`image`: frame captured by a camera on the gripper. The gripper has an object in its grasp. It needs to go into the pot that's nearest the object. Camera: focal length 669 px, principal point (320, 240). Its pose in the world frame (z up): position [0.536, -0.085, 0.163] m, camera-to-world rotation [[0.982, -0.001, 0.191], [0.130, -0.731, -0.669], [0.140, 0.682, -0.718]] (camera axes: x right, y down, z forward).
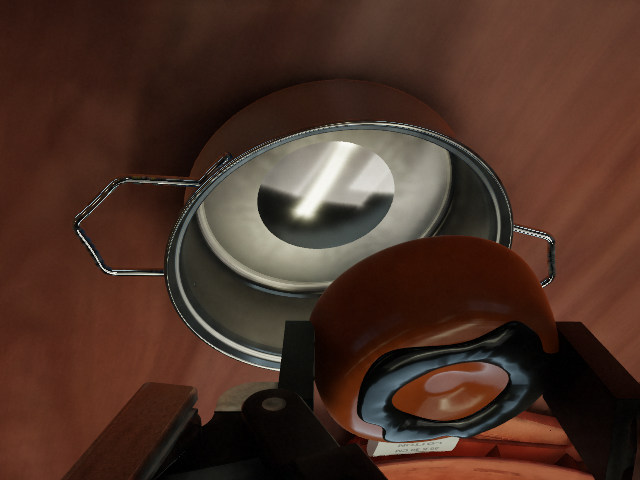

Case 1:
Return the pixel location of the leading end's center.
(417, 307)
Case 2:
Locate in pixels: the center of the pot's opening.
(342, 269)
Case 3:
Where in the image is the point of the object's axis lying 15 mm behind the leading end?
(433, 355)
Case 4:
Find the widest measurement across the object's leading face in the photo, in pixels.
223
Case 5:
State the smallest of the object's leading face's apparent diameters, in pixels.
126
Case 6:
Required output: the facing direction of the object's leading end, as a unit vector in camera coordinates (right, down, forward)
[-0.16, -0.73, 0.67]
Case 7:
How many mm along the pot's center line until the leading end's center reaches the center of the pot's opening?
20 mm
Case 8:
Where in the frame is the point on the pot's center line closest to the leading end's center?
(355, 324)
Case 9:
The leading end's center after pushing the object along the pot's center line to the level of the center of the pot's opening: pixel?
(400, 253)
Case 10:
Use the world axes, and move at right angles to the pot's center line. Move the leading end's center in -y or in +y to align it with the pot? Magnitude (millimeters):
6 mm -y
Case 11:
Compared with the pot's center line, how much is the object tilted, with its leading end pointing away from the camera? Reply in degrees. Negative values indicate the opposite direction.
-4.0
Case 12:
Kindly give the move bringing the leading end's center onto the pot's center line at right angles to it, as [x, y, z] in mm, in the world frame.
[-15.7, -6.4, 0.0]
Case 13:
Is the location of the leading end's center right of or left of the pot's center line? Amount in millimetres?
17 mm right
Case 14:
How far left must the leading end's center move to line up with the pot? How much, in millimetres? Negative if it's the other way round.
17
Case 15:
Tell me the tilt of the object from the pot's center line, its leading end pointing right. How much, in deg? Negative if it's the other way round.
-0.4
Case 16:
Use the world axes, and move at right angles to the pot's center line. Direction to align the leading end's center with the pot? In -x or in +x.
-x
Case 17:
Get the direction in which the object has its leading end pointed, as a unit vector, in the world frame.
[-0.03, 0.06, -1.00]
